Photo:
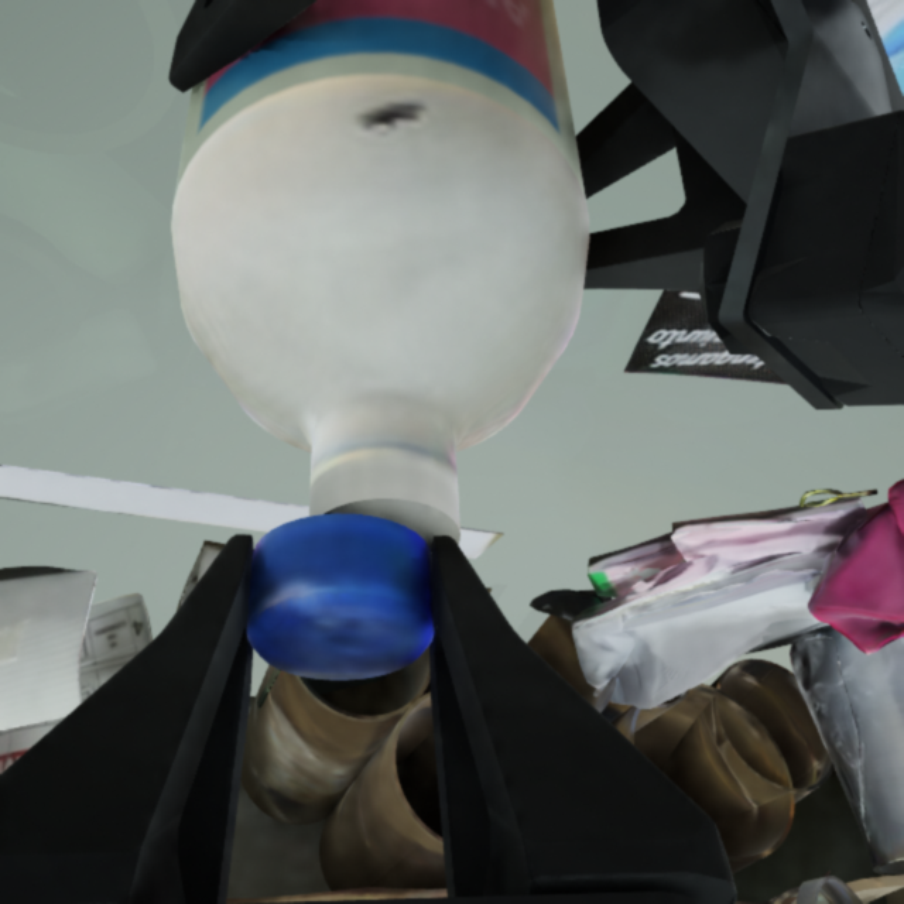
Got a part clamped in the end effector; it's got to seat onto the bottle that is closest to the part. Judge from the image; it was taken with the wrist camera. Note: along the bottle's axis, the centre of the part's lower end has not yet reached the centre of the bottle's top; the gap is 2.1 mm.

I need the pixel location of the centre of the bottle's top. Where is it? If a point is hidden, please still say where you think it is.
(384, 539)

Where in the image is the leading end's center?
(342, 559)

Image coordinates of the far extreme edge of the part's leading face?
(344, 599)

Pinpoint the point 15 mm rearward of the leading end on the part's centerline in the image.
(340, 646)

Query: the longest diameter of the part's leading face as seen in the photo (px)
178 px

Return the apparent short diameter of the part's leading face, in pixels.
86 px

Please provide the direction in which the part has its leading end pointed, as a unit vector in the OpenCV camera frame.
[-0.04, -0.82, 0.57]

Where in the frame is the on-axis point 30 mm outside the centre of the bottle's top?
(385, 722)

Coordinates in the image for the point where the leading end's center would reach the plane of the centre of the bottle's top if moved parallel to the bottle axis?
(343, 548)

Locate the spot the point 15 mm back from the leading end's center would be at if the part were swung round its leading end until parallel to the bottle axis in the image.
(341, 646)

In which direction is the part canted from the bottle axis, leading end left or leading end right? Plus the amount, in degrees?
0 degrees

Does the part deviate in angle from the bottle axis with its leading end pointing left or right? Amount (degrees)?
0 degrees

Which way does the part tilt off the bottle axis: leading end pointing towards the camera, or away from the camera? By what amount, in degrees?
0 degrees

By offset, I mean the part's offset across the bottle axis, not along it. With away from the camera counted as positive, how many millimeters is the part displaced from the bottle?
2.9 mm

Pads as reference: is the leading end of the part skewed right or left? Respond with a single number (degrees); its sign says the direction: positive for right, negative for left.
0

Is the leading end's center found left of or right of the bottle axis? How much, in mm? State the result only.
left, 6.6 mm

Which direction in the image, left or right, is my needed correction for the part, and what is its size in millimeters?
Right, 6.6 mm
